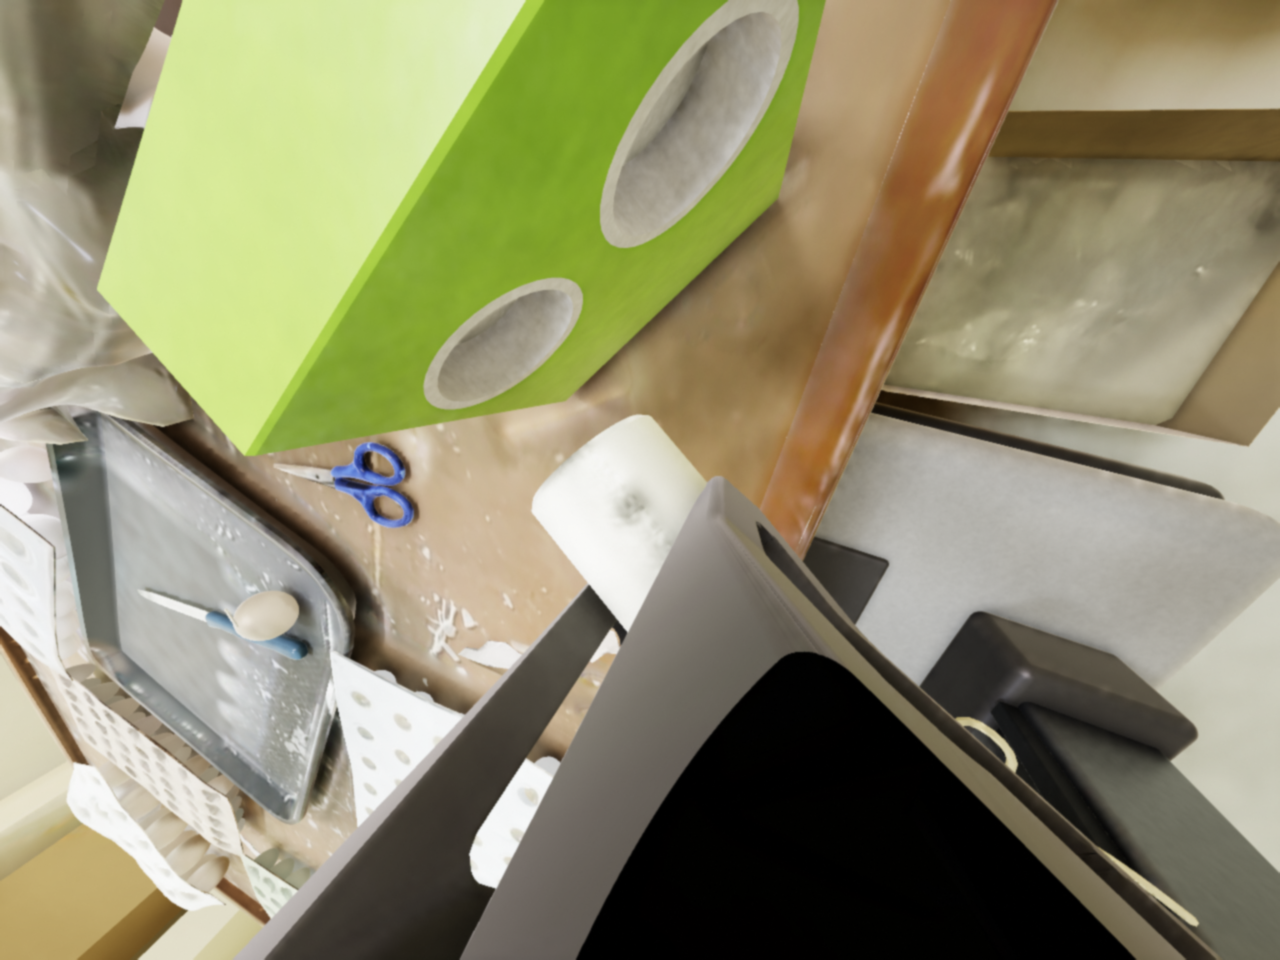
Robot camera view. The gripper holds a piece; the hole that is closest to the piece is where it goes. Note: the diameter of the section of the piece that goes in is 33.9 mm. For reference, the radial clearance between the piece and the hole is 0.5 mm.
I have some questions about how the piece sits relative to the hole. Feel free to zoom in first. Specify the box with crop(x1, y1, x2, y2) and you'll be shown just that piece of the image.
crop(310, 180, 720, 590)
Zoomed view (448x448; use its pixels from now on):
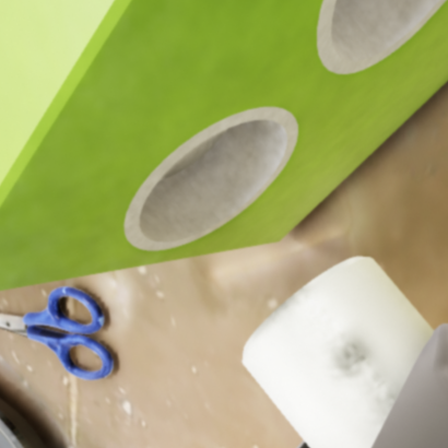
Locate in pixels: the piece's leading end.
[305, 306]
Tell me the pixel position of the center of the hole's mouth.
[219, 186]
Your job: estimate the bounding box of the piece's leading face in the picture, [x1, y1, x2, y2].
[237, 251, 368, 358]
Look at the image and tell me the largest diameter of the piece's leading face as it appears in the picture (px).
166 px
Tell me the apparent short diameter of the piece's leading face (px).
33 px
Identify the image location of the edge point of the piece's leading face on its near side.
[292, 292]
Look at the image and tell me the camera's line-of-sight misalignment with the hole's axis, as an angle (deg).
68°
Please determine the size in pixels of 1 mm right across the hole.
5.0
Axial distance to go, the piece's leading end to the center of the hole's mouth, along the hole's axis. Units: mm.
29.8 mm
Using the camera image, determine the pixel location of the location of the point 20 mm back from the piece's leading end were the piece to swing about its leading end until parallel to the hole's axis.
[366, 381]
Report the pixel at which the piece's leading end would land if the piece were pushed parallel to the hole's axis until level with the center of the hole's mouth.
[213, 192]
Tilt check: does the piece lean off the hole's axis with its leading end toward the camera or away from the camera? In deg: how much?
Away, 8°
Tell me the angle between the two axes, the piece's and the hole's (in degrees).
8°
